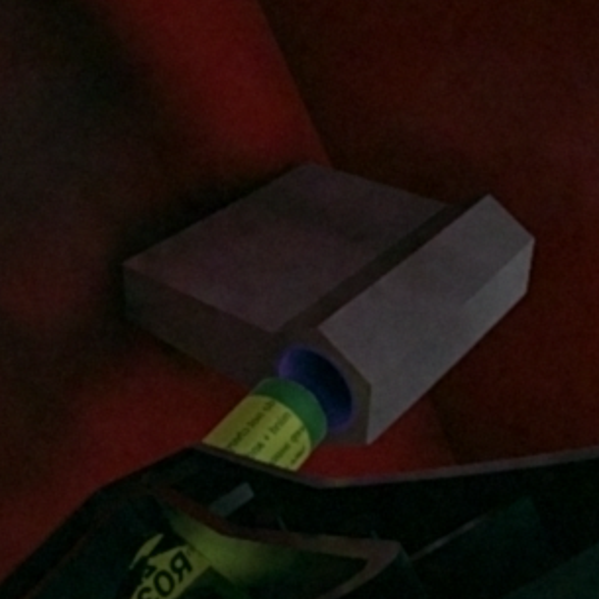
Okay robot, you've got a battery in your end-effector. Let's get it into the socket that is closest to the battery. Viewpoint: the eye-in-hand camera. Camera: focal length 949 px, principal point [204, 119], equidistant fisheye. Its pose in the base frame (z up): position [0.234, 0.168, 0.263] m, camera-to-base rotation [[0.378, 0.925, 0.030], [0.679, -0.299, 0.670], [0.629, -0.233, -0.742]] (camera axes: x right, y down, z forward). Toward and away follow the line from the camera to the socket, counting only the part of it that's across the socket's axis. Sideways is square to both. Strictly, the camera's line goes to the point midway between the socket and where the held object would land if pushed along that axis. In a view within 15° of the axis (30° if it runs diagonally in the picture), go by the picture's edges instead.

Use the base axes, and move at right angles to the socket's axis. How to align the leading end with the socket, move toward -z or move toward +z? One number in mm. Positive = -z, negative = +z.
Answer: -1.6
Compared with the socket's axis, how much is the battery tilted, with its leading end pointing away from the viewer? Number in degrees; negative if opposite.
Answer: 0
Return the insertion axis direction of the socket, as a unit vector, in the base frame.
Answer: [0.00, 1.00, 0.00]
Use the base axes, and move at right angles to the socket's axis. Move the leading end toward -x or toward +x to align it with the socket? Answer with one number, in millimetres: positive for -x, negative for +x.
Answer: +0.8
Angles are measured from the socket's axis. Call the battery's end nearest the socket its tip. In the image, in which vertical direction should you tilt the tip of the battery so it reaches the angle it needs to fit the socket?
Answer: Down
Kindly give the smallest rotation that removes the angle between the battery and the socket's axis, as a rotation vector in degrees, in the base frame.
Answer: [4, 0, -7]
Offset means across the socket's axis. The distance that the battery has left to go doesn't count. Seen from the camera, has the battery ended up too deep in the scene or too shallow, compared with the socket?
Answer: Too deep
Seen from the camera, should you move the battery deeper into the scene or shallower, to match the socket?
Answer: Shallower
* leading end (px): [297, 404]
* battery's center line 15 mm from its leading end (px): [226, 480]
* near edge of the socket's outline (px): [338, 370]
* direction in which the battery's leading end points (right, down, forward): [0.59, -0.39, 0.71]
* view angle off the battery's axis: 52 degrees
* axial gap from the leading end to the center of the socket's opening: 2.2 mm
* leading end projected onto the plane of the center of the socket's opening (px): [307, 395]
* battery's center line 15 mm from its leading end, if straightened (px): [214, 467]
